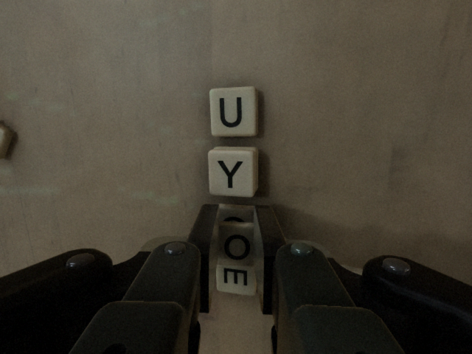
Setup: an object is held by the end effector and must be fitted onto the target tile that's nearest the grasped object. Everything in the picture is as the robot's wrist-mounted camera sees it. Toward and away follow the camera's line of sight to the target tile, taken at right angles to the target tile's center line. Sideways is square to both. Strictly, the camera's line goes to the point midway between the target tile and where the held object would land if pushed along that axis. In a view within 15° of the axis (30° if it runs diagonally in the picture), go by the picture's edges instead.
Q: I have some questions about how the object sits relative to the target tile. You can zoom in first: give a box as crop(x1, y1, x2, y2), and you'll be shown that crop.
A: crop(190, 190, 300, 300)
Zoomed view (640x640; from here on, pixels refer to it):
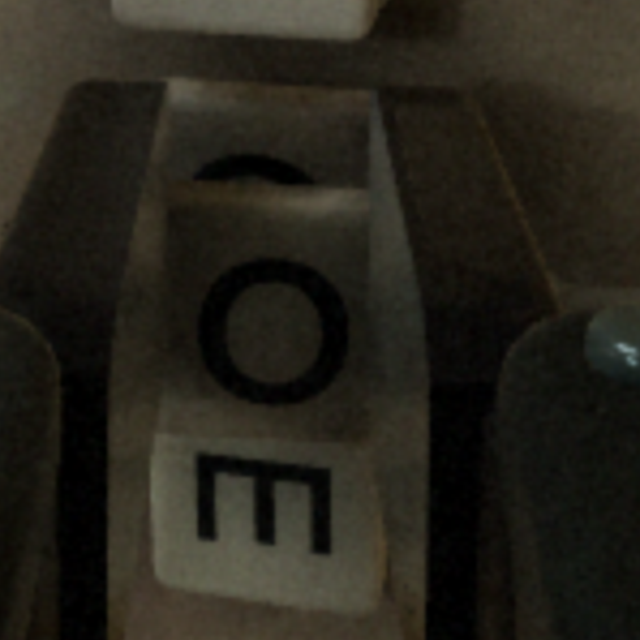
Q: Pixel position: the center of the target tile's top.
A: [257, 220]
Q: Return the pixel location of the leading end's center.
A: [272, 300]
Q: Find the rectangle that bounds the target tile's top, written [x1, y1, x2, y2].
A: [133, 93, 382, 346]
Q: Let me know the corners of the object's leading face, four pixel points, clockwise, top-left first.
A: [147, 176], [406, 189], [392, 419], [144, 405]
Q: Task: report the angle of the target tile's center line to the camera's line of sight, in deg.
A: 28.5°
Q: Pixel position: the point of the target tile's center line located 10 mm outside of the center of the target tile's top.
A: [224, 281]
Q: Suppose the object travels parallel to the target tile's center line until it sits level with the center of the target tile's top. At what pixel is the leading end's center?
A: [280, 282]
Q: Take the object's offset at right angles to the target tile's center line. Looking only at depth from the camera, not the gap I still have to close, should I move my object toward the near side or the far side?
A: Toward the near side.
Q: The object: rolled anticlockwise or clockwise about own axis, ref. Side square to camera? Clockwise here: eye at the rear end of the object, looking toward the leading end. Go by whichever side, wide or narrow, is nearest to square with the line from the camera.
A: anticlockwise
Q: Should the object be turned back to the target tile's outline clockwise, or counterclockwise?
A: counterclockwise
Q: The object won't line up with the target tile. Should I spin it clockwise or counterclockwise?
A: Spin it 2.8° counterclockwise.
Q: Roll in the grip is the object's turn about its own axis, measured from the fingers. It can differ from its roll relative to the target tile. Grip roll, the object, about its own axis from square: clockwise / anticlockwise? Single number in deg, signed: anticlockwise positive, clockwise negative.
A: -0.2
